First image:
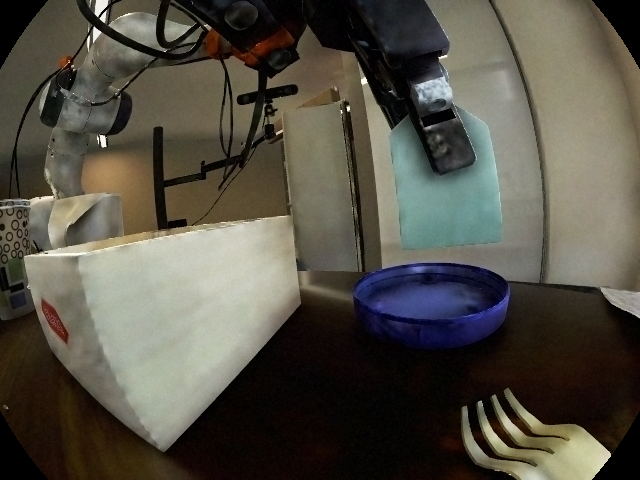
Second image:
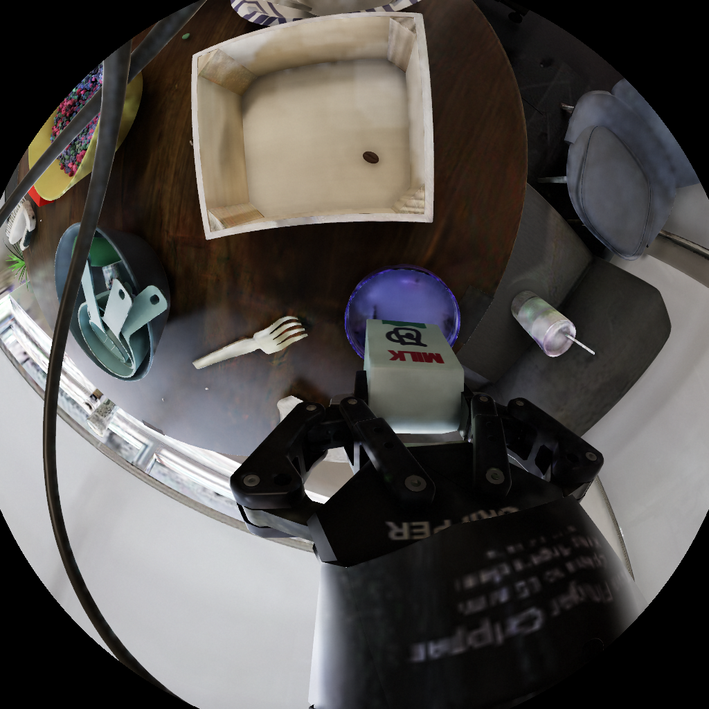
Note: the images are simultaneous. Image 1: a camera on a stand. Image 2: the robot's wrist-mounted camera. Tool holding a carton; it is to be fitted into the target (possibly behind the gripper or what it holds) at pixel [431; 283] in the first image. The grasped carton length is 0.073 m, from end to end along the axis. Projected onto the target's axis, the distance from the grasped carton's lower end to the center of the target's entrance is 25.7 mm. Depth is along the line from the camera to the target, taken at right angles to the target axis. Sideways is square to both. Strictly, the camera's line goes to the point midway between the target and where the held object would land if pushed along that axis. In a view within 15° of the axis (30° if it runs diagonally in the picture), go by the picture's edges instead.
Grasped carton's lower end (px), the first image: (447,240)
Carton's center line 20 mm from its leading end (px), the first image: (444,204)
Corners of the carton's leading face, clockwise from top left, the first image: (405,239), (477,233), (504,242), (401,251)
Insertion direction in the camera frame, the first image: [0.09, 0.99, 0.14]
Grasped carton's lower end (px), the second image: (399,351)
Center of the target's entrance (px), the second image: (403,325)
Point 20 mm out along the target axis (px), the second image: (405,338)
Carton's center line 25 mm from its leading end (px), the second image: (403,371)
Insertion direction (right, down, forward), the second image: [0.09, -0.56, 0.82]
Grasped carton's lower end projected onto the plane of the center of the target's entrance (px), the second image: (397,334)
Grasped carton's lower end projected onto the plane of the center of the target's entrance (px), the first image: (446,285)
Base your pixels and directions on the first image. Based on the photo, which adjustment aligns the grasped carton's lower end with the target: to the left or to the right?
Left
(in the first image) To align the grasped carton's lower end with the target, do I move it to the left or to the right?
Left
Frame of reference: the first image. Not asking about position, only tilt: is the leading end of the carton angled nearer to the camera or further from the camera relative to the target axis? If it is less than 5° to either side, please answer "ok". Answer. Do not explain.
ok
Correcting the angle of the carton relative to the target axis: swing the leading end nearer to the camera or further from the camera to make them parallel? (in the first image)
Further
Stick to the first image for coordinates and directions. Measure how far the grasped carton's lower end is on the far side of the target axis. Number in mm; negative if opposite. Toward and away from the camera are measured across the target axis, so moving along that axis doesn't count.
-3
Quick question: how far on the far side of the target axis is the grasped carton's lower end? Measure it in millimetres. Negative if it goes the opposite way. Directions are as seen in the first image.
-3
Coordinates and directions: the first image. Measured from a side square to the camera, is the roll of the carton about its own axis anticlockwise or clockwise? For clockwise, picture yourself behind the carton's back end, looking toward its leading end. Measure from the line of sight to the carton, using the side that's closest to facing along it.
Anticlockwise
